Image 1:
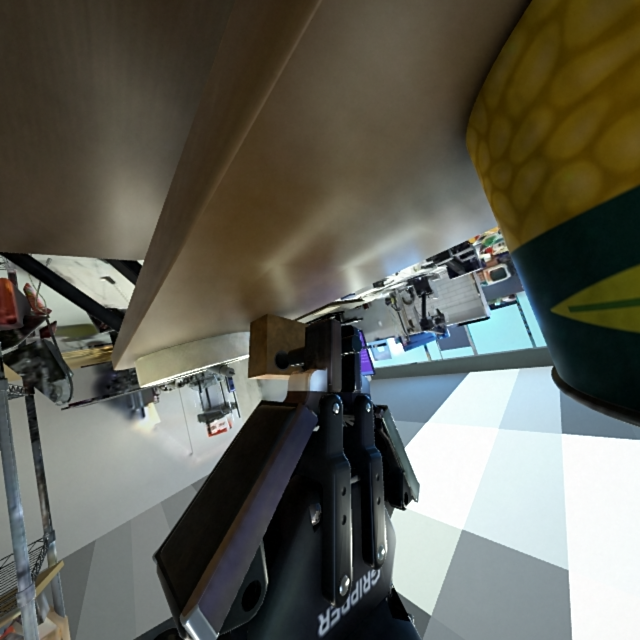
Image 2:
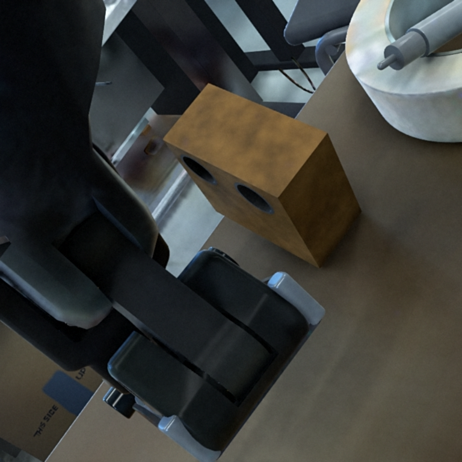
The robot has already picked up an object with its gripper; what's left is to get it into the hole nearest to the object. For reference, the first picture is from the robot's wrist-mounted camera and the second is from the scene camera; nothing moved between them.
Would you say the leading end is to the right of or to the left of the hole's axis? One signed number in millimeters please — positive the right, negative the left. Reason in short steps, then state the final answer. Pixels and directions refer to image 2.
Leading end at [225, 258], hole at [254, 198]
Gap along the axis ≈ 22.0 mm
Pushed straight in, it lands at [268, 203]
Its miss has a component of 14.3 px to the right
Scale that way ≈ 3.2 px/mm
Offset = 14.3 / 3.2 = 4.5 mm
So: 4.5
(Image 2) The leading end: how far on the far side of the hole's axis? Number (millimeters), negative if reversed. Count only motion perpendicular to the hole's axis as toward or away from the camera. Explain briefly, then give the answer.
Image 2: leading end at [225, 258], hole at [254, 198]
Image 1: leading end at [293, 357], hole at [282, 360]
Let g be the gap along the axis, d the offset away from image 2's camera, and s the offset to the right in image 2
s ≈ 4.5 mm
In image 2 it looks 19.7 mm out along the axis: 0.97 g + 0.25 d = 19.7
In image 1 it looks 0.3 mm across the axis (down is positive): -0.62 d - 0.78 s = 0.3
Solving: g = 21.9 mm, d = -6.1 mm
So: -6.1
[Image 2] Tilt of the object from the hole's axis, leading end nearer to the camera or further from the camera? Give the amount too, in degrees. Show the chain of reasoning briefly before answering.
If it were straight, the object would be seen about 80° from end-on
It's seen about 77° from end-on
Its back end leans 80 - 77 = 3° nearer to the camera, so its leading end points further from the camera
So: 3° further
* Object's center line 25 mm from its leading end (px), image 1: [318, 352]
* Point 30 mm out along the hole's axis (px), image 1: [309, 353]
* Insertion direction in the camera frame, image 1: [-0.72, 0.28, 0.63]
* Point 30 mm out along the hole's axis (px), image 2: [196, 273]
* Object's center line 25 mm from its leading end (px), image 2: [176, 325]
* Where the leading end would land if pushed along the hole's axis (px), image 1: [274, 363]
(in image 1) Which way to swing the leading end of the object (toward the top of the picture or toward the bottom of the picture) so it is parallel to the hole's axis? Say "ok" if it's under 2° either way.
ok
